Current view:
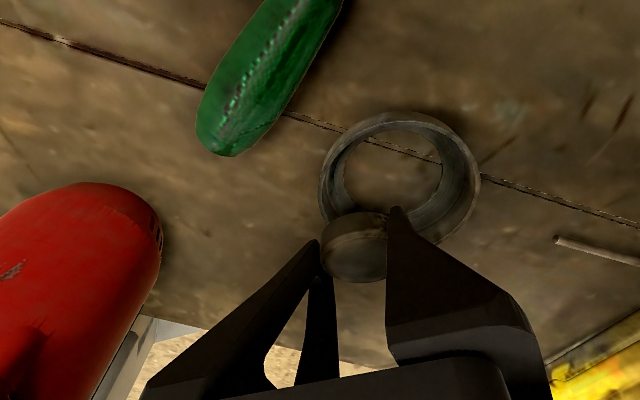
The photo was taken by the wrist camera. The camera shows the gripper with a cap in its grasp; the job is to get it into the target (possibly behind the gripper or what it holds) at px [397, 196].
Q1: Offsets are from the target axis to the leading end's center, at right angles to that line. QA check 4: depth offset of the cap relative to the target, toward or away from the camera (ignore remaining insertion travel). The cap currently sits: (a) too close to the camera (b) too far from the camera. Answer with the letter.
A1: b
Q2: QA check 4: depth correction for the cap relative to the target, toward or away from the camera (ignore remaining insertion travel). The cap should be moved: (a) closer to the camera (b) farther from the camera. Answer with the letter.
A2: a
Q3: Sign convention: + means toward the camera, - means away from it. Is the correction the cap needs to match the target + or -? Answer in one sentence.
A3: The correction is +.
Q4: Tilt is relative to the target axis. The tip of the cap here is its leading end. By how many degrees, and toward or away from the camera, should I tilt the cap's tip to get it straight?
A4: 13 degrees, away from the camera.
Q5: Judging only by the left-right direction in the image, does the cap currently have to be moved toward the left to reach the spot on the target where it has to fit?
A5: No
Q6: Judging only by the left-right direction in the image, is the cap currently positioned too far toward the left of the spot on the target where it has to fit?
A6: Yes
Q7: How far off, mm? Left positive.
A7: 16.0 mm
